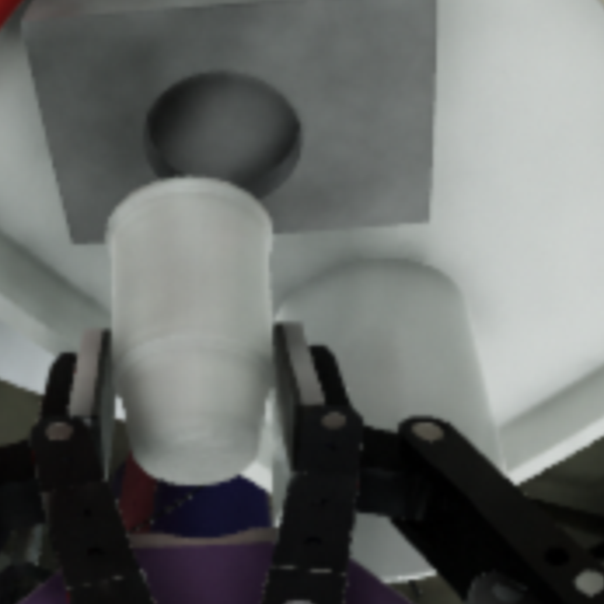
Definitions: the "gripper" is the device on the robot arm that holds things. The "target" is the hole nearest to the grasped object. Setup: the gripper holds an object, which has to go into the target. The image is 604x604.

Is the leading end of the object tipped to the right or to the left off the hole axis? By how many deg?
left, 5°
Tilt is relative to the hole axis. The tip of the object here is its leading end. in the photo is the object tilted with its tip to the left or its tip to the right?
left
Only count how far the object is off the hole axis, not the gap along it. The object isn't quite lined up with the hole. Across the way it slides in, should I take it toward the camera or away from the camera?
toward
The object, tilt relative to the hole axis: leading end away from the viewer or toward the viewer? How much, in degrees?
toward, 8°
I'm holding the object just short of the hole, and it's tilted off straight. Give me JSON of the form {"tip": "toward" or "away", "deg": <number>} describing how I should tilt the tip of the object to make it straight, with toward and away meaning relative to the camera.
{"tip": "away", "deg": 8}
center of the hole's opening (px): [222, 142]
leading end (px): [189, 235]
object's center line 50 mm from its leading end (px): [194, 389]
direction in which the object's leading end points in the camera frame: [-0.06, -0.62, 0.79]
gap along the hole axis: 33.9 mm
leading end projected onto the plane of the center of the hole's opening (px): [196, 166]
